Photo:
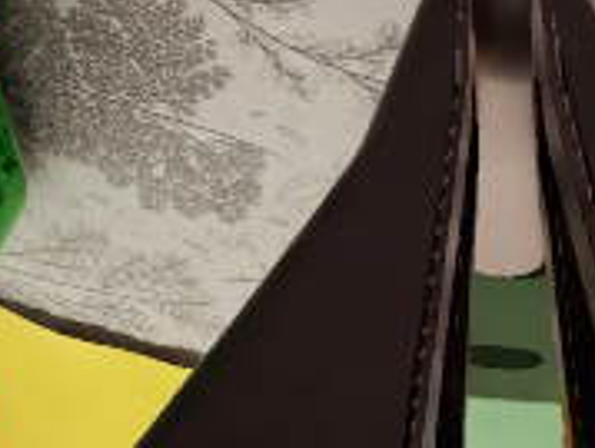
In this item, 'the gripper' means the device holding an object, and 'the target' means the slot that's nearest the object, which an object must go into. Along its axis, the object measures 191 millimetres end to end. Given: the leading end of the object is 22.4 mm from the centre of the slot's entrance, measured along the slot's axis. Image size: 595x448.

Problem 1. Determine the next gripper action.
Swing the object's rear end 17.4° away from the viewer, pivoting on its leading end. Move the object 5.0 mm toward the viewer. Then push it straight in.
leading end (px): (499, 273)
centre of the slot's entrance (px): (497, 357)
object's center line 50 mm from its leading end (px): (501, 133)
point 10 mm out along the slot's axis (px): (498, 329)
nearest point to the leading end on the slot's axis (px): (499, 291)
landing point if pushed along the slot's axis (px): (498, 340)
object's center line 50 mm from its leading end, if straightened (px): (504, 69)
